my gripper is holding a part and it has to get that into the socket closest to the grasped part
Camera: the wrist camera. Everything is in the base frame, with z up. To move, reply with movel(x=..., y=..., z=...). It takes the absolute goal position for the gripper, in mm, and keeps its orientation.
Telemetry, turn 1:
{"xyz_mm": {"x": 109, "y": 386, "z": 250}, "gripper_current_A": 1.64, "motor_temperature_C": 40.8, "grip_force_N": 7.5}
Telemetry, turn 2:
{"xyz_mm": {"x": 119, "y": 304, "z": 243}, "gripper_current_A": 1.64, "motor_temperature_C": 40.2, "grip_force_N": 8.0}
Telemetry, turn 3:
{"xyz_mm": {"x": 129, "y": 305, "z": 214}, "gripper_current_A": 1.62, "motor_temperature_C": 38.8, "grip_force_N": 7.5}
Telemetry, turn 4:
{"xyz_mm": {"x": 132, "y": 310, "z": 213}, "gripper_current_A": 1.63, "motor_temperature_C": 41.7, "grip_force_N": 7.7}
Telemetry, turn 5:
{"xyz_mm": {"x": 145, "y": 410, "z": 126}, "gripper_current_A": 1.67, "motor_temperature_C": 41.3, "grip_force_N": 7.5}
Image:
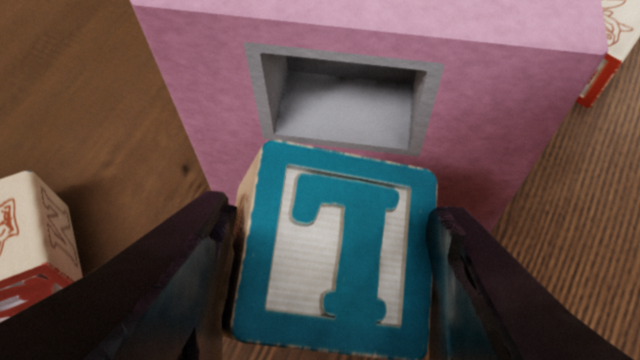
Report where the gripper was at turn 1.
{"x": 109, "y": 386, "z": 250}
